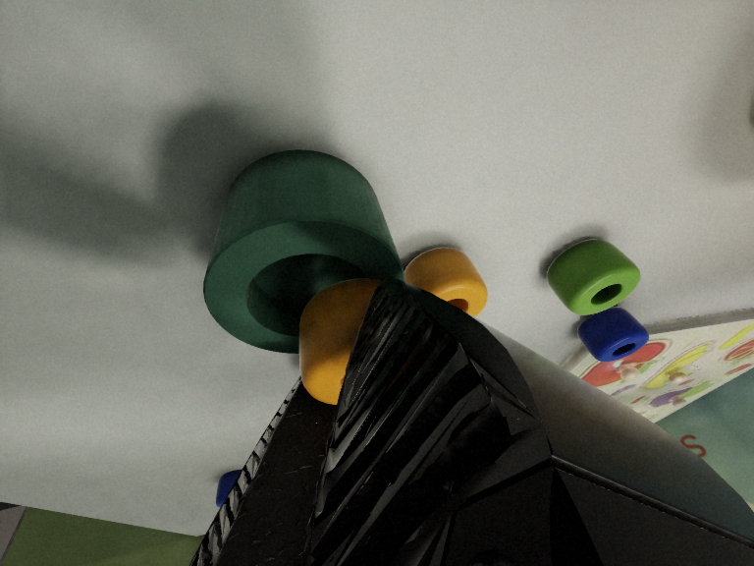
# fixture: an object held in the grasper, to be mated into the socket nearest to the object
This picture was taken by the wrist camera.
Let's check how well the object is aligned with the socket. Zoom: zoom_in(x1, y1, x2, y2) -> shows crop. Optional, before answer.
zoom_in(180, 110, 520, 450)
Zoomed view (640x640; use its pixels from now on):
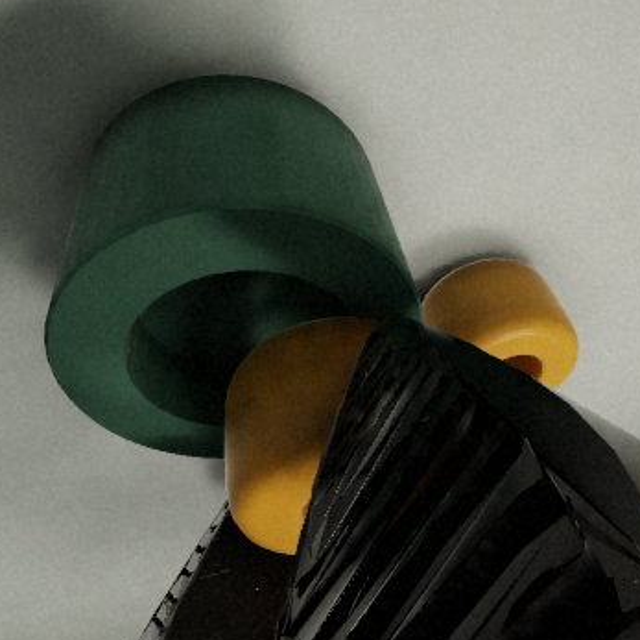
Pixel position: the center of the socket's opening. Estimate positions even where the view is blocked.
(248, 359)
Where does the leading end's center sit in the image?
(329, 380)
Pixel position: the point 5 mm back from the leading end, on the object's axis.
(335, 410)
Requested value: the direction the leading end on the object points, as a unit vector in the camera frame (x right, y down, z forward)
[-0.18, -0.72, 0.67]
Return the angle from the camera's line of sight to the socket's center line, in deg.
48.3
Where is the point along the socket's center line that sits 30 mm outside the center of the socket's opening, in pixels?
(265, 604)
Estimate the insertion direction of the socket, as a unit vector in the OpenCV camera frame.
[-0.19, -0.71, 0.68]
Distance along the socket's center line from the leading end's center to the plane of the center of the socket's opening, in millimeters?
0.2 mm
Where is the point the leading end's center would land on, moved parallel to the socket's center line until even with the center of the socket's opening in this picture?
(329, 379)
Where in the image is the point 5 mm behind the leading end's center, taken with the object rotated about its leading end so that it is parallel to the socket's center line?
(335, 409)
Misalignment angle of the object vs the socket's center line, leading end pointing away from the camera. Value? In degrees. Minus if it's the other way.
-0.6
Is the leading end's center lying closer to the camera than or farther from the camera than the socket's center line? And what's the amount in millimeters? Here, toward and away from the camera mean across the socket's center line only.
6.2 mm farther
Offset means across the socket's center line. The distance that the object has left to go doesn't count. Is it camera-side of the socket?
No.
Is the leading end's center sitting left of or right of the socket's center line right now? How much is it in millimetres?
10.1 mm right
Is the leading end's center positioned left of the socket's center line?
No
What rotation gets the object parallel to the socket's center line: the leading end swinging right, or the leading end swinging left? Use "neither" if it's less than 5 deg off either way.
neither
